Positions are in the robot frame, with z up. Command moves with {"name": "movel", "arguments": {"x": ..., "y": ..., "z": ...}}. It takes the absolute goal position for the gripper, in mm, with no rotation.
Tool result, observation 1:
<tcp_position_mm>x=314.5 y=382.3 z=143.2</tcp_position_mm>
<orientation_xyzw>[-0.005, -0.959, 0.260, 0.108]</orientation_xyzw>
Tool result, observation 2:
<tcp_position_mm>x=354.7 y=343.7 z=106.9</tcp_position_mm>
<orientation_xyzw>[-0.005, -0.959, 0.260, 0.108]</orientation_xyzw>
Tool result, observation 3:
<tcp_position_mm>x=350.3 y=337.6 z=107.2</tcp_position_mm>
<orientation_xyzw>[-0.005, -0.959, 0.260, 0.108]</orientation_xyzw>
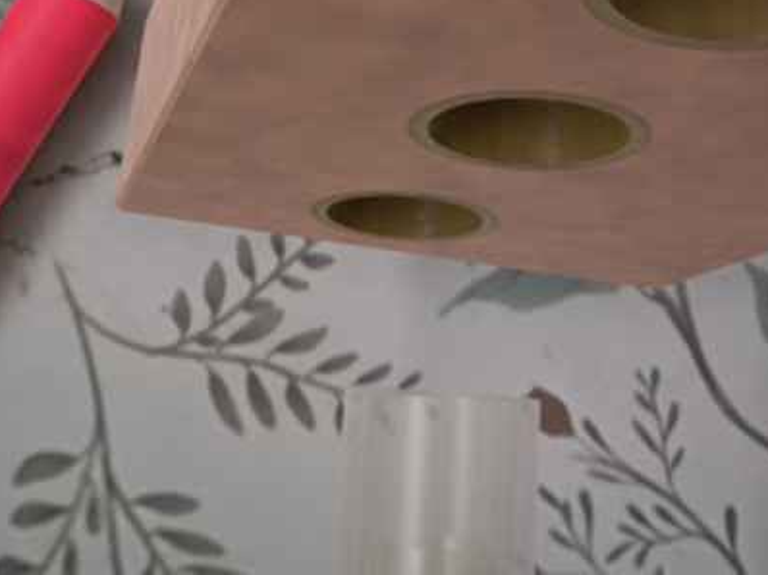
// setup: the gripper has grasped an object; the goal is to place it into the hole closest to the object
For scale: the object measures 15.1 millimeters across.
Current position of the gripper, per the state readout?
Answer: x=350.3 y=337.6 z=107.2
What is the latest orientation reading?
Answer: [-0.005, -0.959, 0.260, 0.108]
